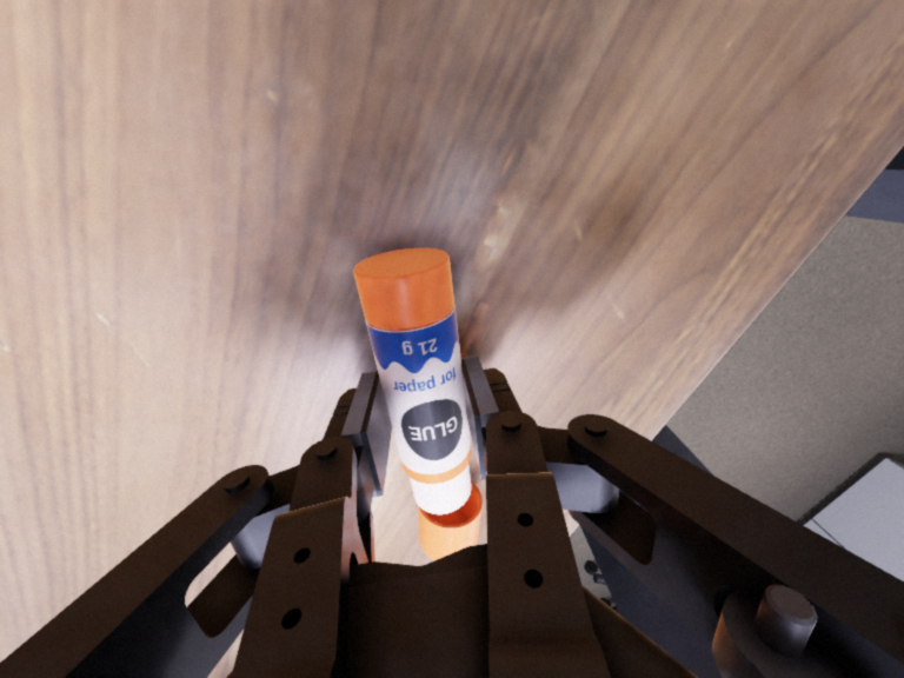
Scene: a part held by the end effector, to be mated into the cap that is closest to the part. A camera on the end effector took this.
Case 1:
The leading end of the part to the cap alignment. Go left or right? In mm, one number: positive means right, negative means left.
+3.6
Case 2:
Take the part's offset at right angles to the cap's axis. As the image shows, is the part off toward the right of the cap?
No
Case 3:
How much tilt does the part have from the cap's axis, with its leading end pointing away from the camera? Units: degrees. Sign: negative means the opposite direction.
+3
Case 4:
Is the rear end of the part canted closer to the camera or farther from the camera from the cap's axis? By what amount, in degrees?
Closer, 3 deg
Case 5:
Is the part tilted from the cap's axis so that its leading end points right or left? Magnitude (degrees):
Right, 8 deg
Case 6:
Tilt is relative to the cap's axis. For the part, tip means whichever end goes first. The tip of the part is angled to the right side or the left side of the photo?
It is angled to the right side.
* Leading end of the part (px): (442,488)
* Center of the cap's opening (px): (450,498)
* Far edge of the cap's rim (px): (451,475)
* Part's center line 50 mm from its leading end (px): (425,395)
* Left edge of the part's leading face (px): (413,489)
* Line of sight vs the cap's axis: 39 deg
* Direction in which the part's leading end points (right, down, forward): [0.11, 0.87, 0.49]
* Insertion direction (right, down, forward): [-0.04, 0.89, 0.44]
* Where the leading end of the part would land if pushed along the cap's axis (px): (442,498)
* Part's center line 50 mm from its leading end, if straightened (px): (446,390)
